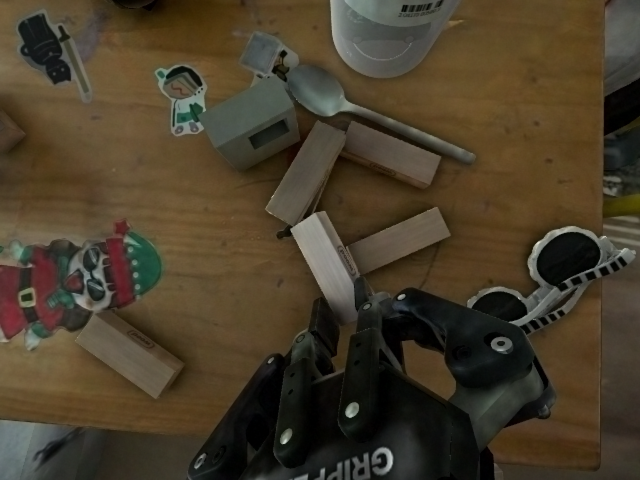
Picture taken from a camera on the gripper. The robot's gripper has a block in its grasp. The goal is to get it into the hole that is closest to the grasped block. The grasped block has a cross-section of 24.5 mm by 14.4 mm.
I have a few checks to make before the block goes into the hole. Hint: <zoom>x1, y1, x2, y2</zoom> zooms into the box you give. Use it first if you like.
<zoom>140, 60, 440, 360</zoom>
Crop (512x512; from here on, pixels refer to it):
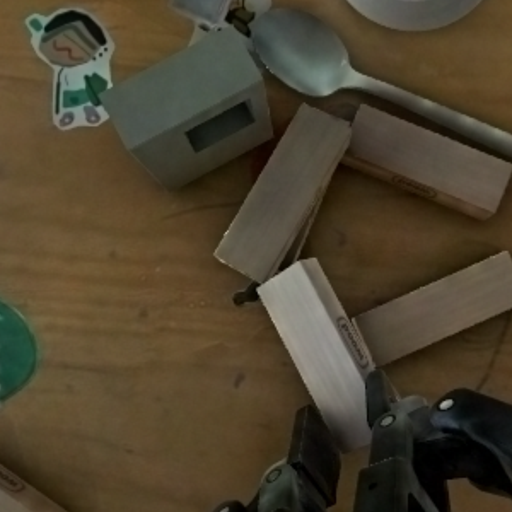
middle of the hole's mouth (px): (221, 127)
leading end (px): (285, 272)
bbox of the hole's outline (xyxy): [183, 97, 256, 153]
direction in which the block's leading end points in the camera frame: [-0.47, -0.88, 0.08]
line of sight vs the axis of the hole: 62.7°
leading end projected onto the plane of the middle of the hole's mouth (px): (210, 136)
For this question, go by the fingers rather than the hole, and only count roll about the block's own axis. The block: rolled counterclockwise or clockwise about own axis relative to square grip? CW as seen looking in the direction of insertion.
counterclockwise
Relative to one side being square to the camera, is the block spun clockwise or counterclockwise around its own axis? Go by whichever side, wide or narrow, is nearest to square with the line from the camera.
counterclockwise
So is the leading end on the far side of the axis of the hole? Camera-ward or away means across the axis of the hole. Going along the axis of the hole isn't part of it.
yes
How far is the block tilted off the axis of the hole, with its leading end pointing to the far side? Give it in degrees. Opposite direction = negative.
0.9
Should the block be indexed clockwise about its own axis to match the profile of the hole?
yes
